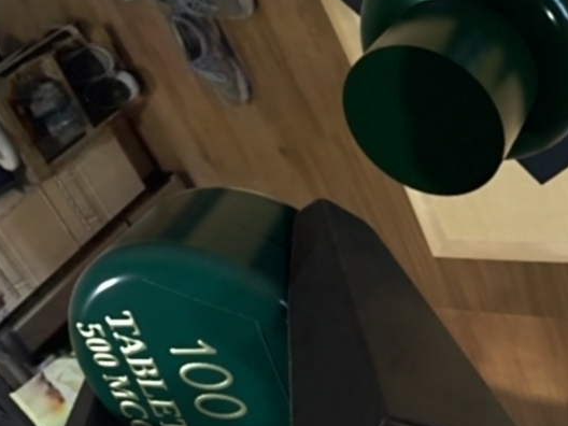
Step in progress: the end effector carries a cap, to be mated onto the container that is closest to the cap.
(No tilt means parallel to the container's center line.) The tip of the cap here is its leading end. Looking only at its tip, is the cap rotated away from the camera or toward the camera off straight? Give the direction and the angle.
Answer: Away from the camera, 21°
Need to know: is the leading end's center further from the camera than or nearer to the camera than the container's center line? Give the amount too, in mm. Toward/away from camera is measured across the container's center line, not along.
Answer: Further, 9.3 mm
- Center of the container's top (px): (420, 125)
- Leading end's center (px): (246, 305)
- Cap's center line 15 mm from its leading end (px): (202, 371)
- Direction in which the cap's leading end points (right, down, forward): [0.38, -0.38, 0.84]
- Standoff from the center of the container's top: 42.3 mm
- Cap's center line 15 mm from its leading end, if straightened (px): (182, 379)
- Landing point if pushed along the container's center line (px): (381, 142)
